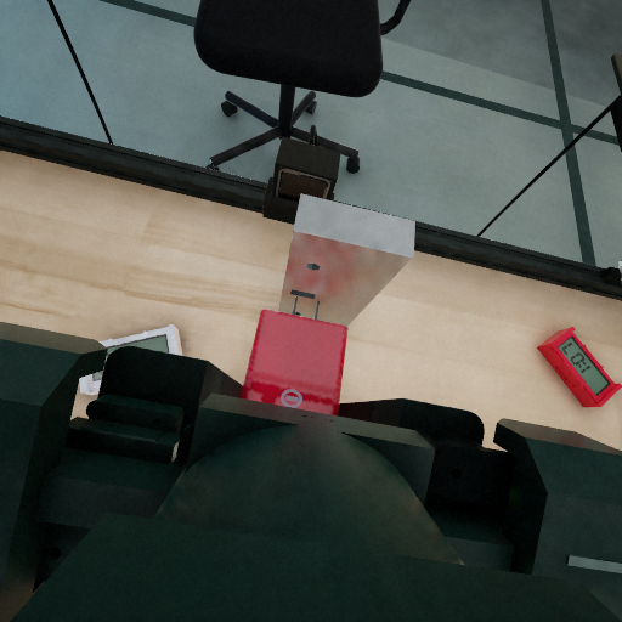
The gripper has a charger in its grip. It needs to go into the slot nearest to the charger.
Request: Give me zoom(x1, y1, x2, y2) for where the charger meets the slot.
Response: zoom(220, 270, 350, 400)
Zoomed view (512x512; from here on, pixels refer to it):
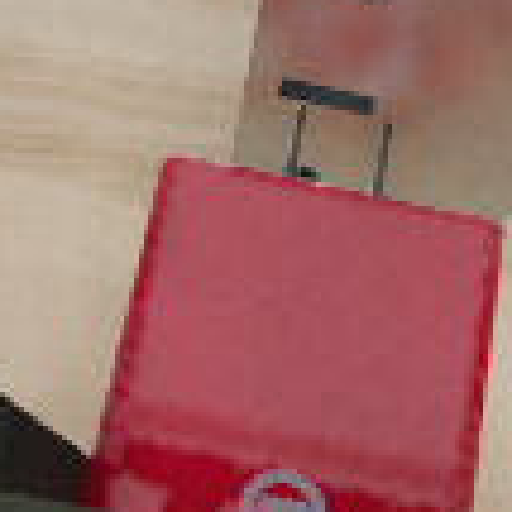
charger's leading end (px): [343, 119]
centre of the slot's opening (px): [327, 97]
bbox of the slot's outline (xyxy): [277, 77, 380, 116]
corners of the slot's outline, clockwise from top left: [281, 77], [380, 98], [371, 116], [277, 96]
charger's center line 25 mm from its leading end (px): [315, 277]
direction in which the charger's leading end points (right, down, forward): [0.16, -0.91, 0.39]
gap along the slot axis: 3.0 mm
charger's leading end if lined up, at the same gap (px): [324, 115]
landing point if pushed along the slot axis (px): [347, 100]
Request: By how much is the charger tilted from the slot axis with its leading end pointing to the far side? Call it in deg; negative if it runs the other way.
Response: +2
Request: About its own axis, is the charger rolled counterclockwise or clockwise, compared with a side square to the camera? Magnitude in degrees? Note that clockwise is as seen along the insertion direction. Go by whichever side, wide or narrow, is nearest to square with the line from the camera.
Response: 4 deg clockwise
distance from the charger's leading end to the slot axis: 2.9 mm
